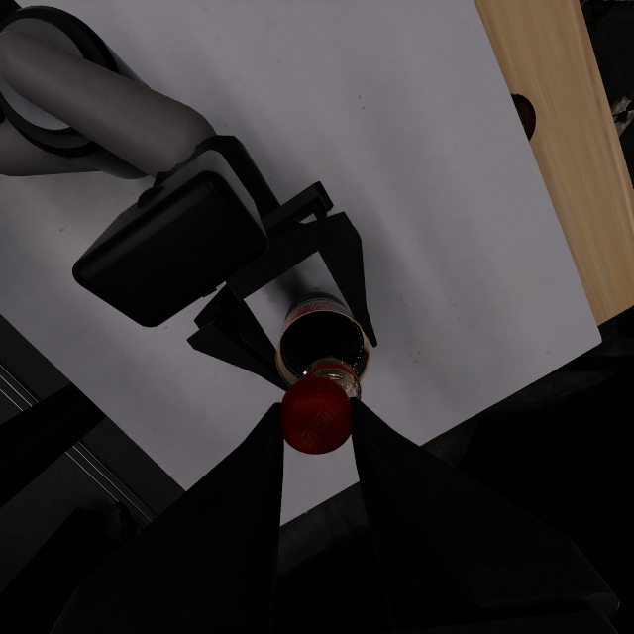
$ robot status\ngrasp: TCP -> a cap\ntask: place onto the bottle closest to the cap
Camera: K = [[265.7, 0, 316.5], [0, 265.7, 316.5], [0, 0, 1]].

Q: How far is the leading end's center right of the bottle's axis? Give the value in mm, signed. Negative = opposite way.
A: -7.4
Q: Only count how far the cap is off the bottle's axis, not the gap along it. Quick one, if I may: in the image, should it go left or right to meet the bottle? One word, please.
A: right
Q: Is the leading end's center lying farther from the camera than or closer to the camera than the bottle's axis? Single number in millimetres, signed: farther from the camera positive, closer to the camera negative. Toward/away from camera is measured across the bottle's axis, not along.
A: -2.9
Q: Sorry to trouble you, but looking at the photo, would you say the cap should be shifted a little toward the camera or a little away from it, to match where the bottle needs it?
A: away
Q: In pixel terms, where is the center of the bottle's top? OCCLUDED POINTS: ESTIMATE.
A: [332, 408]
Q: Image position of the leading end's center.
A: [315, 406]
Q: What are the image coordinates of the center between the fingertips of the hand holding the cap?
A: [316, 411]
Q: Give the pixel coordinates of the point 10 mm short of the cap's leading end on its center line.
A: [317, 422]
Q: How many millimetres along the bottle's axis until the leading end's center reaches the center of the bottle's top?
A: 1.2 mm
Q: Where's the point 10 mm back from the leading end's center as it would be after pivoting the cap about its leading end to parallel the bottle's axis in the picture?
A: [316, 421]
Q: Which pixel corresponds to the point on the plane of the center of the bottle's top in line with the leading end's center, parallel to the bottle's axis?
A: [315, 405]
